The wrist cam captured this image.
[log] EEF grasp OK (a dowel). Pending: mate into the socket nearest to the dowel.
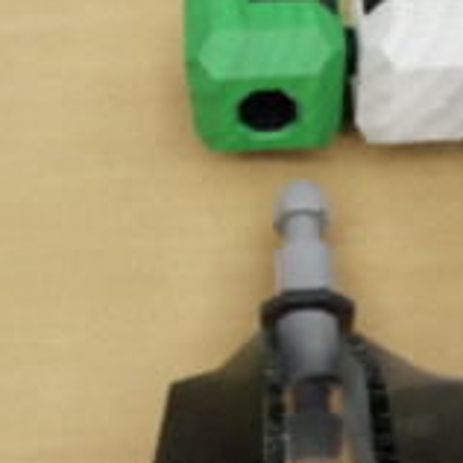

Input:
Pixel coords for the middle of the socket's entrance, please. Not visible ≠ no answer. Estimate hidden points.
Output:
x=267, y=113
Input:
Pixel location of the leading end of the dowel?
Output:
x=299, y=192
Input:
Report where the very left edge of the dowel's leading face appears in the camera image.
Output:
x=275, y=193
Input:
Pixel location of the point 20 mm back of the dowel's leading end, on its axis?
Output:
x=305, y=287
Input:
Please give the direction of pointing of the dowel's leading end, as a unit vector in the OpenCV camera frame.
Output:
[-0.03, -0.93, 0.38]
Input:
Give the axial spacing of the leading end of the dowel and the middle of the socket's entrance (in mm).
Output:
16.0
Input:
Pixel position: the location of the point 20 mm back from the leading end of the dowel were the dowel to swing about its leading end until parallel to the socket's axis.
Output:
x=306, y=288
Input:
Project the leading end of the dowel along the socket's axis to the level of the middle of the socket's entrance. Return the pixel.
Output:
x=295, y=122
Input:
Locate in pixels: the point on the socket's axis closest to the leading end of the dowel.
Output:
x=270, y=184
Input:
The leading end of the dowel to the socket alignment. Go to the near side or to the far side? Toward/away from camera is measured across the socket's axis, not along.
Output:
Near side
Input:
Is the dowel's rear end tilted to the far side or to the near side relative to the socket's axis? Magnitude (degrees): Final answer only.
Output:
1° to the near side
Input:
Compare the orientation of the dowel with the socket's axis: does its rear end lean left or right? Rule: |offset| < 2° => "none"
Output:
none
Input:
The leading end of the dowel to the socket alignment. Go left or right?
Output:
Left
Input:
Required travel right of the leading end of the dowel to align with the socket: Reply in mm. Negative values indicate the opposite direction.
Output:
-5.1
